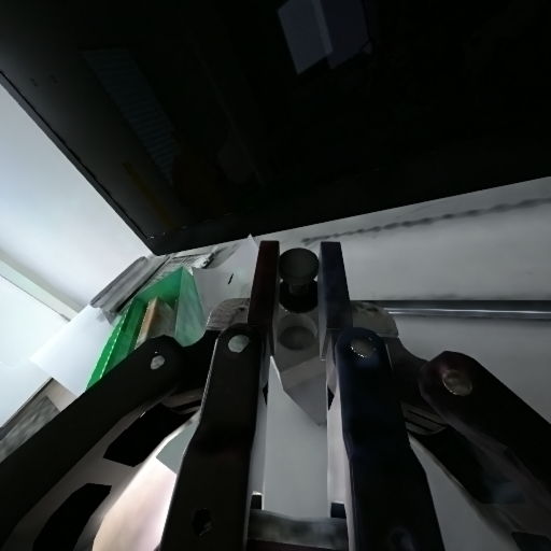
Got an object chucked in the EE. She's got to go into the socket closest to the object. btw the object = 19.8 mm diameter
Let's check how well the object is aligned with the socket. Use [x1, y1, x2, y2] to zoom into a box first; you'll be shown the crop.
[230, 230, 380, 380]
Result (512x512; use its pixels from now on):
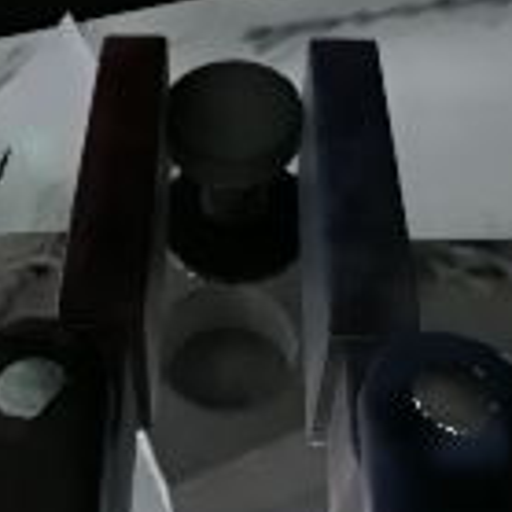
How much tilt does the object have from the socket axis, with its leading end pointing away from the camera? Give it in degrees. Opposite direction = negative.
0
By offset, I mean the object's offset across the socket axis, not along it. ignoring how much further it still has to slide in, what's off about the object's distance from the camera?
it's too far
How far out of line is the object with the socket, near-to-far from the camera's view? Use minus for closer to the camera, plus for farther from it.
+2.7 mm
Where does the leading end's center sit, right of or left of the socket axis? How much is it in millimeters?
Right, 2.7 mm
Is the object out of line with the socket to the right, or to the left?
right
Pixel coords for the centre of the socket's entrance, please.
(224, 343)
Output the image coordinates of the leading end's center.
(235, 224)
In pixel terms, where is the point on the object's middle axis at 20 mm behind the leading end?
(231, 117)
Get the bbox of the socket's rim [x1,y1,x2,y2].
[154, 283, 296, 410]
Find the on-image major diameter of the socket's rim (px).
142 px
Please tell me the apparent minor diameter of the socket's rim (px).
127 px
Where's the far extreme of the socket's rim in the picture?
(220, 282)
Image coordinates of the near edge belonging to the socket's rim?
(229, 411)
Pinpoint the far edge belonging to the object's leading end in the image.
(230, 166)
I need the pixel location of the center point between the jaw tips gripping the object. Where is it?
(237, 101)
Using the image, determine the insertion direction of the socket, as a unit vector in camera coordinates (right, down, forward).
[0.11, 0.66, 0.74]
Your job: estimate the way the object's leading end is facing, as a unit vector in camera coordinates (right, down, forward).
[0.09, 0.66, 0.74]
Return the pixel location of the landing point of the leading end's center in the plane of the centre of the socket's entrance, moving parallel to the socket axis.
(241, 326)
